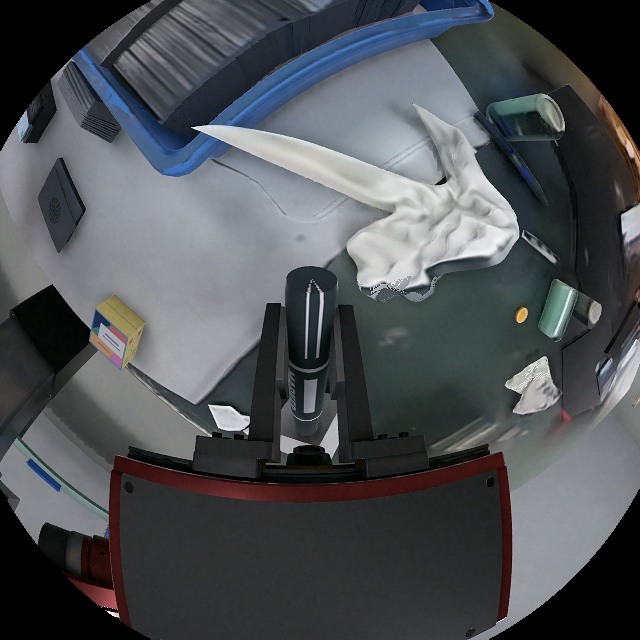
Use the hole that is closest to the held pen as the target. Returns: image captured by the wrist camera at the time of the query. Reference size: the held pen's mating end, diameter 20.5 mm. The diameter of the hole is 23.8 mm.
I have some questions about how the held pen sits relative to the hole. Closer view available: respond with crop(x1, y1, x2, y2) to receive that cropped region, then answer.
crop(200, 340, 350, 490)
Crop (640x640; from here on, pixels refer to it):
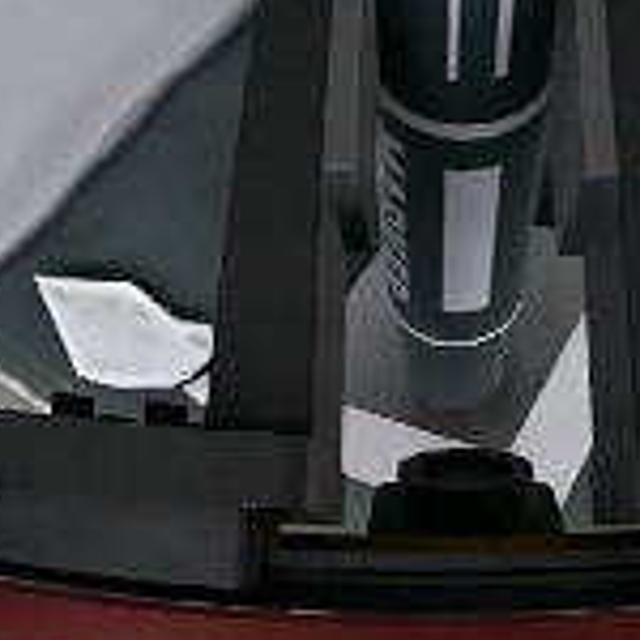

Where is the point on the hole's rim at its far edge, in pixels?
[447, 327]

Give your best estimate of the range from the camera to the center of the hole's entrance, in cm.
22.4 cm

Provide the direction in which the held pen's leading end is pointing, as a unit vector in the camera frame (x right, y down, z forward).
[-0.06, 0.74, 0.67]

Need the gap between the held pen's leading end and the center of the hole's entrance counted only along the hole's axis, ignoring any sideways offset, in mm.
9.1

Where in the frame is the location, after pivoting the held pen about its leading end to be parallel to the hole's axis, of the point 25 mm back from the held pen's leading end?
[417, 280]

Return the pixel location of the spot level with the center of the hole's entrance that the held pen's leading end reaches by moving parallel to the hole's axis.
[463, 390]

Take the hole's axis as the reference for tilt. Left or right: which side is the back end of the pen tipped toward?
Right

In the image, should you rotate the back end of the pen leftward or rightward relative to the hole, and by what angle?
Leftward, 10°

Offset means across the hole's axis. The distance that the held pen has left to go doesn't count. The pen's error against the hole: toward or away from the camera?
Toward

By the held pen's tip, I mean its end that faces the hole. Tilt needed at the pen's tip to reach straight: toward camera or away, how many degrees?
Toward, 19°

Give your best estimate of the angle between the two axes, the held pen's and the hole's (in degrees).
21
